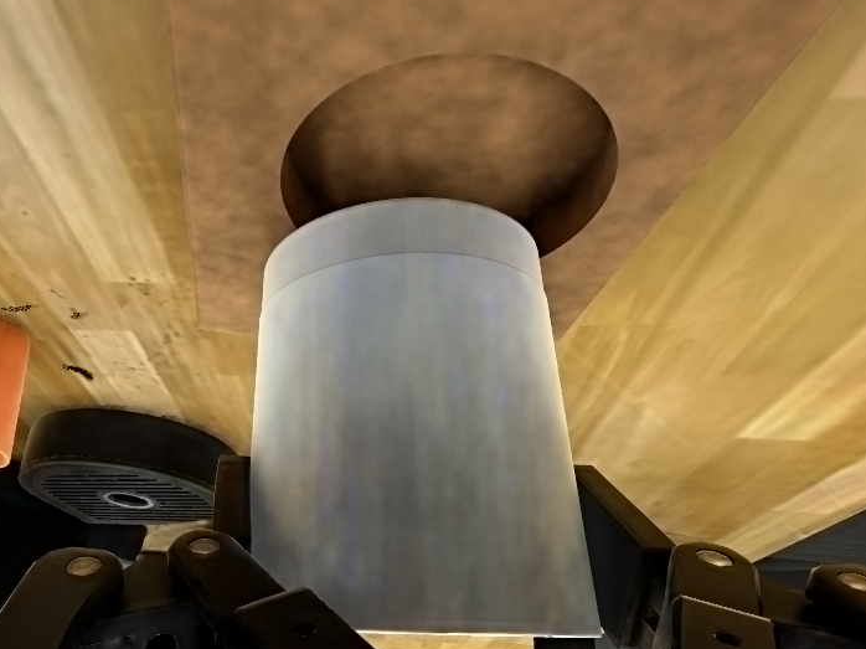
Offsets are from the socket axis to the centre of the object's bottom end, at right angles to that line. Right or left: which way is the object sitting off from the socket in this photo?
left

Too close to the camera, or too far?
Too far.

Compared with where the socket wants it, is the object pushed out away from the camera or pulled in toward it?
Pushed out

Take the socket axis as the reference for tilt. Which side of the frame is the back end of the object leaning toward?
Right

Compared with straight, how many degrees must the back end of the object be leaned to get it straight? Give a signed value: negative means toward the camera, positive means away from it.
-7°
